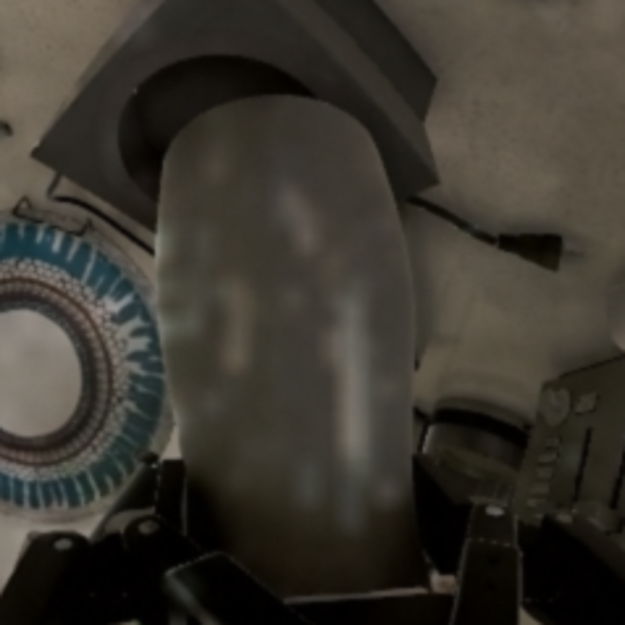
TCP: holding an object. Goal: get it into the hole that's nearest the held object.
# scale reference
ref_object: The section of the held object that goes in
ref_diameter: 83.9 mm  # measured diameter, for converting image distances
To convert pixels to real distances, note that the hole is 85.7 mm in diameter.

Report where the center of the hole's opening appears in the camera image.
(225, 149)
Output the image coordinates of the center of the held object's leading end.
(270, 165)
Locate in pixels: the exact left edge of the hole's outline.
(117, 141)
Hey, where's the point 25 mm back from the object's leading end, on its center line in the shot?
(276, 218)
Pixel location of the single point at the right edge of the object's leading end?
(370, 171)
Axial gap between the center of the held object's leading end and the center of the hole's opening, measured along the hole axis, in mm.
10.8 mm
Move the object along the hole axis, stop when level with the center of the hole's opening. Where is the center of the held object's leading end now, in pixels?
(271, 150)
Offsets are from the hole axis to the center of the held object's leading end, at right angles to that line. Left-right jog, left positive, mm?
17.9 mm
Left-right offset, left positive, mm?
-17.9 mm
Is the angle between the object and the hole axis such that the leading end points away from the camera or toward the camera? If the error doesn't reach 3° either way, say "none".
toward
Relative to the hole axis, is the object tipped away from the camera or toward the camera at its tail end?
away
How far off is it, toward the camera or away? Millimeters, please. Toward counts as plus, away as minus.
+2.9 mm
